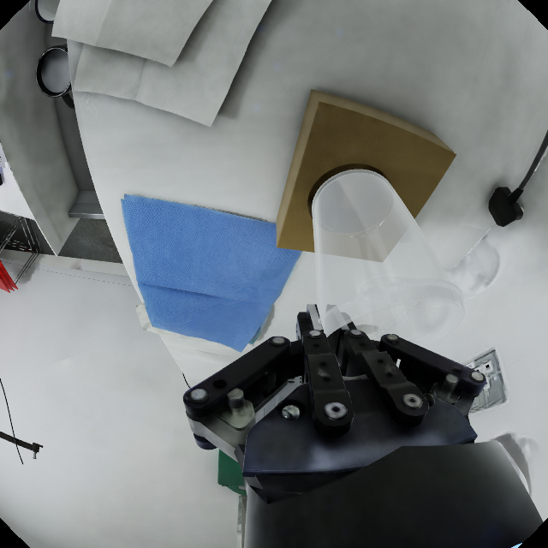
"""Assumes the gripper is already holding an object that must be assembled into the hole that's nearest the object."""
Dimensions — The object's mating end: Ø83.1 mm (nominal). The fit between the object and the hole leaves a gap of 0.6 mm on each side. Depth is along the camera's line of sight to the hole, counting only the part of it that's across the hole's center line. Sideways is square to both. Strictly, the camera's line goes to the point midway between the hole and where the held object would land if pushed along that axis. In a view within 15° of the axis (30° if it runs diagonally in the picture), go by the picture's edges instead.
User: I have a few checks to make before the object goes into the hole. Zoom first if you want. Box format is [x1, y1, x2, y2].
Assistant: [200, 90, 500, 390]
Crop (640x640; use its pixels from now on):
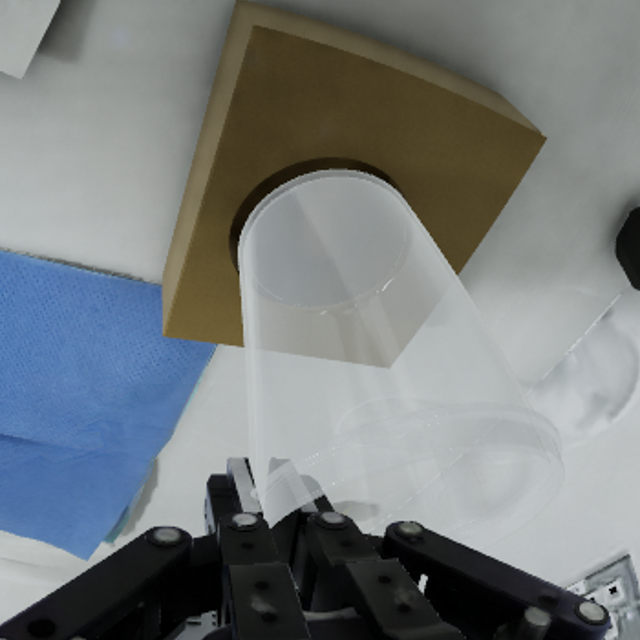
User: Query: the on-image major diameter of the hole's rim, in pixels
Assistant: 186 px
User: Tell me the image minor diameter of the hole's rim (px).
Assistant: 145 px
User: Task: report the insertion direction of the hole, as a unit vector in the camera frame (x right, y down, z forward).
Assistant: [0.00, -0.81, 0.59]
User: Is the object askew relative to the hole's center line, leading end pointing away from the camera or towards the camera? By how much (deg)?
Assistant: 0°
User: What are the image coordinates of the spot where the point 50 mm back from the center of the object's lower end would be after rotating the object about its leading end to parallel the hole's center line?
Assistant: x=356, y=331
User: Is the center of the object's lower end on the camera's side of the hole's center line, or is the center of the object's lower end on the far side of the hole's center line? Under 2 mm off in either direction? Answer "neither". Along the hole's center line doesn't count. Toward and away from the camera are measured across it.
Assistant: neither
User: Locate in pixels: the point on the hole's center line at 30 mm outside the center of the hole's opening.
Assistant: x=338, y=285
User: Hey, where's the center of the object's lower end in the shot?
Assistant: x=328, y=246
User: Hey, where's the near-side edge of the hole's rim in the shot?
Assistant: x=293, y=164
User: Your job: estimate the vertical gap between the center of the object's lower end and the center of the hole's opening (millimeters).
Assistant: 6.6 mm
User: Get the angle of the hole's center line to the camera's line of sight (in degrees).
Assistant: 40°
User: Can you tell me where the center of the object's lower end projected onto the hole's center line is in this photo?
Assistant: x=326, y=249
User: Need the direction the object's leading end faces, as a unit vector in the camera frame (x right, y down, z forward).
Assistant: [0.00, -0.80, 0.60]
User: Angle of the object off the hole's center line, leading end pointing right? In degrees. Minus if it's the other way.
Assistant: 0
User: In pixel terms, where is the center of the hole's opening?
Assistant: x=323, y=239
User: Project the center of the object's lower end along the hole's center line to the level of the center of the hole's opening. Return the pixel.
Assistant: x=324, y=237
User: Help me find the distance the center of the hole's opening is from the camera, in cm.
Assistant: 24.5 cm
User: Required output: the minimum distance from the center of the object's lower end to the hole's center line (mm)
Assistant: 1.5 mm
